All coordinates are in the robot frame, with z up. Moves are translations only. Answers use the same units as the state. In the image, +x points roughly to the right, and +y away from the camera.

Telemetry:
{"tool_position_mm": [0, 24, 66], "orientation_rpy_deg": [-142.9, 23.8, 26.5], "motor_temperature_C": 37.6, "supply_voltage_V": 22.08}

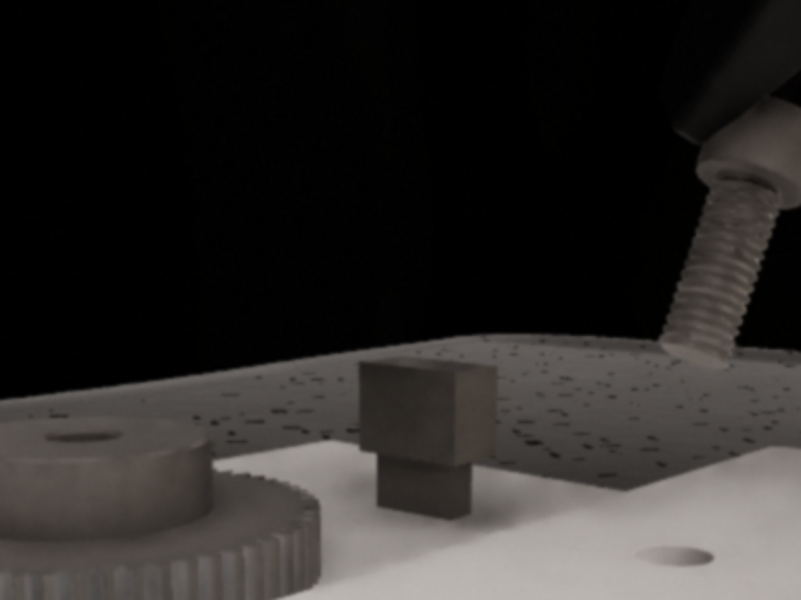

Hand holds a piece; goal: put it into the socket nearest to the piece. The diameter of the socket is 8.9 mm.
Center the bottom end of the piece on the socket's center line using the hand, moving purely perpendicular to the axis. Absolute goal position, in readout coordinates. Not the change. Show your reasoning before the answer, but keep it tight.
Now at [0, 24, 66]
Move by [-1, 1, 0]
x: 0 - 1 = -1
y: 24 + 1 = 25
z: 66 + 0 = 66
So: [-1, 25, 66]
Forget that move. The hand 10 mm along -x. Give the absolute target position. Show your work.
Now at [0, 24, 66]
Move by [-10, 0, 0]
x: 0 - 10 = -10
y: 24 + 0 = 24
z: 66 + 0 = 66
So: [-10, 24, 66]
